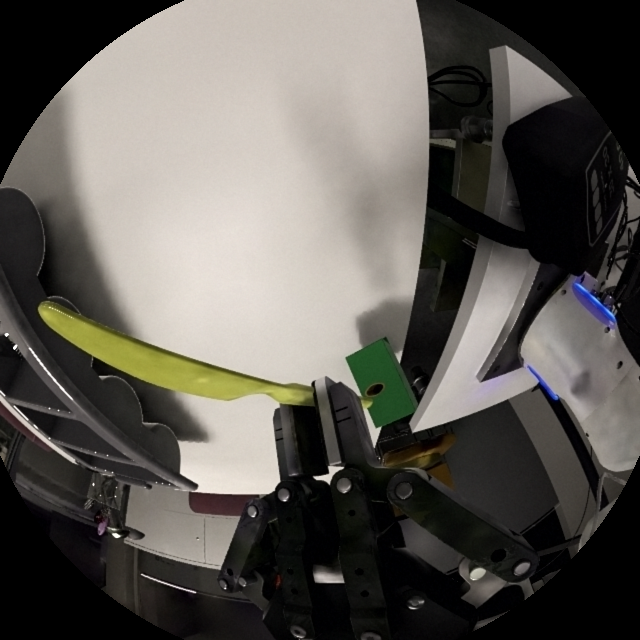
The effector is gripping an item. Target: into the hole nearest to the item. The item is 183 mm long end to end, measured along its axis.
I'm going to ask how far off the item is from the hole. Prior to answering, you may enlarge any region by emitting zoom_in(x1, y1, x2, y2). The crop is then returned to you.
zoom_in(310, 350, 410, 450)
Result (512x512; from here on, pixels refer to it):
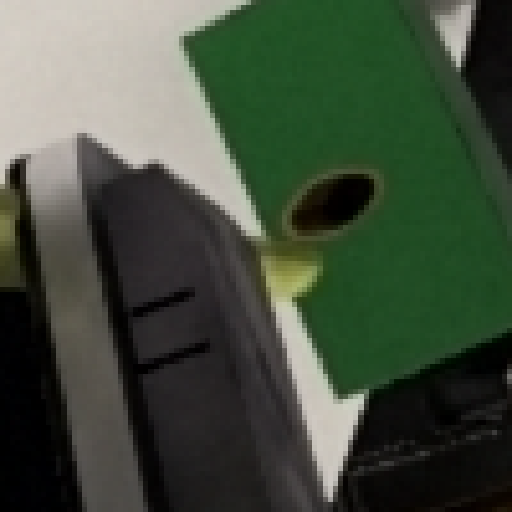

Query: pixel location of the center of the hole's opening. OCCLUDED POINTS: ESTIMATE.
[331, 204]

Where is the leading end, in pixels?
[290, 276]

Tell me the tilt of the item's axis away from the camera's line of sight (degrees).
17.4

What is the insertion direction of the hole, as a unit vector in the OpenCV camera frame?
[0.42, 0.21, 0.88]

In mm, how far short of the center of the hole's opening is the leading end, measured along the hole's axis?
Can't tell exactly from nearly end-on: roughly 17 to 40 mm. A look from the side would help.

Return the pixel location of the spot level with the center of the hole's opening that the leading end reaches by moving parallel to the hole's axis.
[332, 255]

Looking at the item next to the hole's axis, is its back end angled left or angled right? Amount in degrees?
Can't tell exactly from this view: probably between 21.0° left and 7.0° right. I'd look again from closer, or from another side.

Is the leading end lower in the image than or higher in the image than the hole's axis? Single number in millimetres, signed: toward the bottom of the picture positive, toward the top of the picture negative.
8.9

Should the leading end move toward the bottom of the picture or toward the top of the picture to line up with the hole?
up
